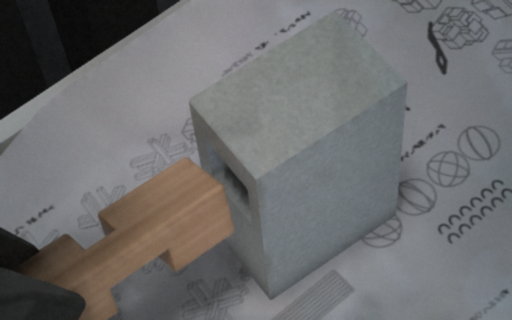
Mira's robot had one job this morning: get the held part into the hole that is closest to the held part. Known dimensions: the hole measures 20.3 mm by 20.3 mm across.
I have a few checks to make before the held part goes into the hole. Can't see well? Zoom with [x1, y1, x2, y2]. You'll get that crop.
[20, 30, 310, 320]
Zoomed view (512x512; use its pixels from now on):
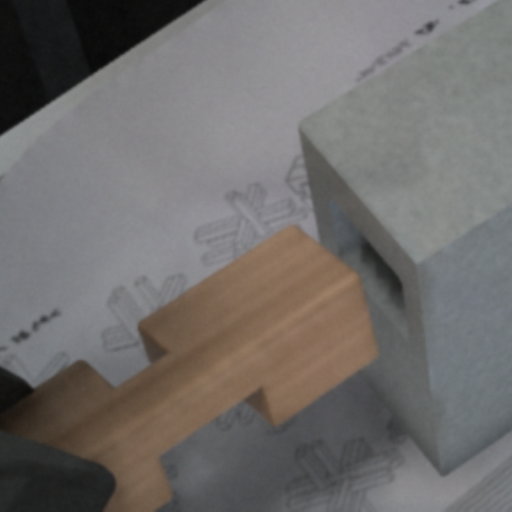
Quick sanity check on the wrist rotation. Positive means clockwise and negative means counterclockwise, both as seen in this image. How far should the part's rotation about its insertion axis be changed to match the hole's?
16°
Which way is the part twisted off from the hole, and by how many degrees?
Counterclockwise, 16°
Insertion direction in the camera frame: [0.81, -0.52, 0.27]
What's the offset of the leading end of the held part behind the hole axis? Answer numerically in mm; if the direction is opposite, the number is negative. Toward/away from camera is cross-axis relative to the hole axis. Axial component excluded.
-1.7
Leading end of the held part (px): (337,288)
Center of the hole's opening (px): (369,270)
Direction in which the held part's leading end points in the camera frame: [0.77, -0.51, 0.39]
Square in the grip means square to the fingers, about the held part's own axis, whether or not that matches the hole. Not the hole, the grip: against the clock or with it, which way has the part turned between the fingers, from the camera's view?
against
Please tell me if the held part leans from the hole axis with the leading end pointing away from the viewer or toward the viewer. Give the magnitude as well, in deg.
7° away
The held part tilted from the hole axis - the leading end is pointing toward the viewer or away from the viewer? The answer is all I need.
Away
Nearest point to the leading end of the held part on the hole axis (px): (336,291)
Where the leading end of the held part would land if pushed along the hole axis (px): (370,267)
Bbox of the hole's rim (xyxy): [328, 194, 409, 344]
